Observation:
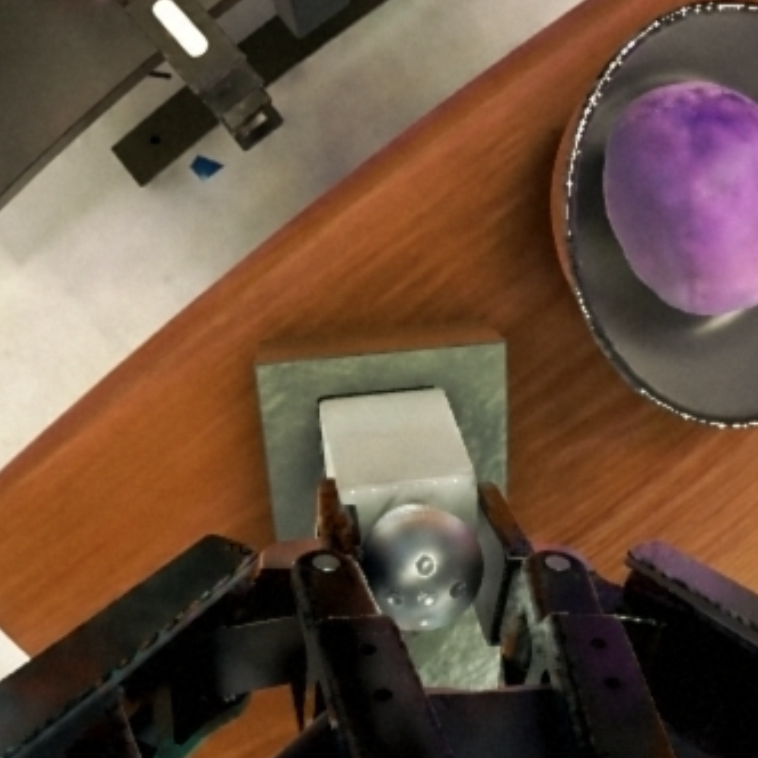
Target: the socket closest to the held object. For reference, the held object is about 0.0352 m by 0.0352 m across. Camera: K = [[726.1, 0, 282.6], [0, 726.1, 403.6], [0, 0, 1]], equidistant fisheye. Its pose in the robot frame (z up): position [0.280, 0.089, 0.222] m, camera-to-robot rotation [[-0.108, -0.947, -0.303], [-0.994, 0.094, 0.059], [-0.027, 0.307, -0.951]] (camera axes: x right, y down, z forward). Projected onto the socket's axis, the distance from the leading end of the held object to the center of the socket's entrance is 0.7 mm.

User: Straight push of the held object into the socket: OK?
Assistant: Yes. It's lined up and straight, so guide it straight in.

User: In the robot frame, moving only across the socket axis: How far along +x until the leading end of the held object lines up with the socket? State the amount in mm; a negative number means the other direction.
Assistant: 0.2

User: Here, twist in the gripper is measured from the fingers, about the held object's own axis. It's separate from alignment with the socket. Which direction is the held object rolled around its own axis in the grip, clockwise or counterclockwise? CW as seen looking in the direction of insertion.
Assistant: Counterclockwise

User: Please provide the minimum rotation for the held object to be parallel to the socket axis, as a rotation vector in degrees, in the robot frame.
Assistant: [0, -1, 0]

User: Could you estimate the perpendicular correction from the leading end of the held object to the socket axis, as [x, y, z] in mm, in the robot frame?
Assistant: [0.2, 0.5, 0.0]
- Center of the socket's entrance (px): [384, 450]
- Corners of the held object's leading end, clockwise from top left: [318, 399], [443, 386], [448, 501], [330, 514]
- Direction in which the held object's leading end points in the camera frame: [0.03, -0.28, 0.96]
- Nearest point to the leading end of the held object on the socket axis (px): [384, 451]
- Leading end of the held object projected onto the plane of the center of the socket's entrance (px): [385, 451]
